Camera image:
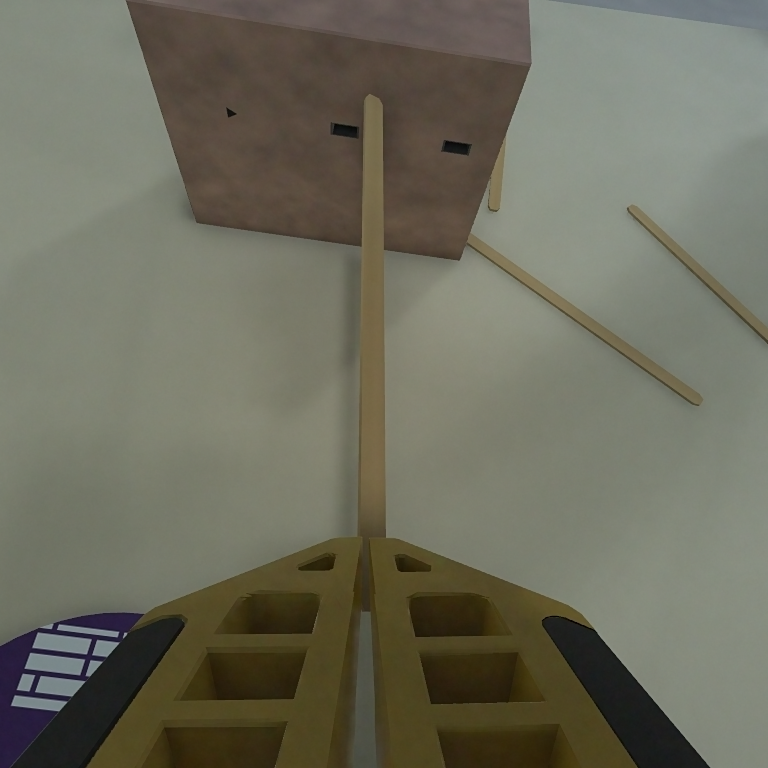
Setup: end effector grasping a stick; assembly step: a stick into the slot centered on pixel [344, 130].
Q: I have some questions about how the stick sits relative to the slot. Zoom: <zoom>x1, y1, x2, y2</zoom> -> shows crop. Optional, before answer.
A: <zoom>320, 0, 550, 230</zoom>
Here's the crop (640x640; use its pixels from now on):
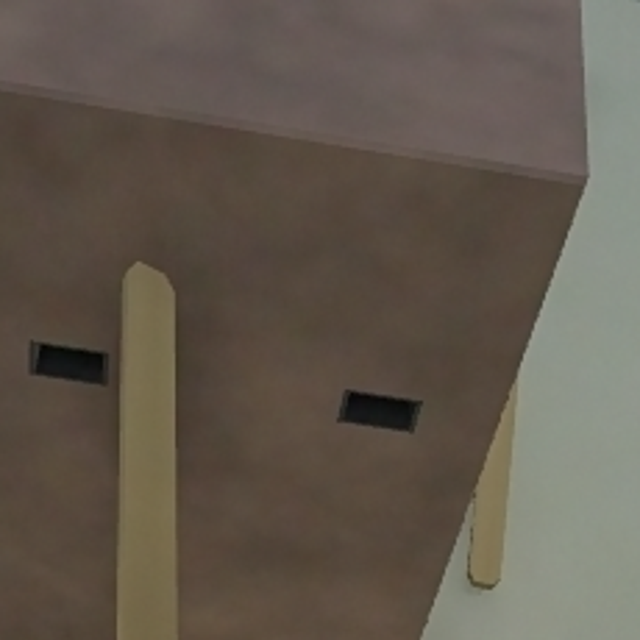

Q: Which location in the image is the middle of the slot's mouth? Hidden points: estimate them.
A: [68, 363]

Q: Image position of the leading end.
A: [148, 272]

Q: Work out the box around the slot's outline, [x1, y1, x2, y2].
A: [34, 343, 103, 383]

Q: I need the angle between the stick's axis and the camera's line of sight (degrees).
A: 36

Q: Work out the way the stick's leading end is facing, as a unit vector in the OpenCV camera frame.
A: [-0.01, -0.91, 0.42]

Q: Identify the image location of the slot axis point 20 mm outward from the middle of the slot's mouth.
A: [46, 482]

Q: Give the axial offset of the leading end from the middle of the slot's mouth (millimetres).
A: 8.5

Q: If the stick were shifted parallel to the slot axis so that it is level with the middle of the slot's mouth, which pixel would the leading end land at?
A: [156, 221]

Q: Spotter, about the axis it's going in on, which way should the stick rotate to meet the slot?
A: Counterclockwise

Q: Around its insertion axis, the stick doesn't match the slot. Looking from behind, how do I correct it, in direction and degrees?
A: Counter-clockwise by 21°

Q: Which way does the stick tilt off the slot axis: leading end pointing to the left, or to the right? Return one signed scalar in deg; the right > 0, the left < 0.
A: -6

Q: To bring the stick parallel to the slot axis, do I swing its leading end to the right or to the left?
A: right

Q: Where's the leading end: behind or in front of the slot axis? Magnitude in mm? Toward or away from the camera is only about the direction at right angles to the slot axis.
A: 20.2 mm in front

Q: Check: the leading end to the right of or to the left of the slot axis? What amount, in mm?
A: 7.1 mm right

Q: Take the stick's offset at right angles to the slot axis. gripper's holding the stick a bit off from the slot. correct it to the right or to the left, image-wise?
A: to the left
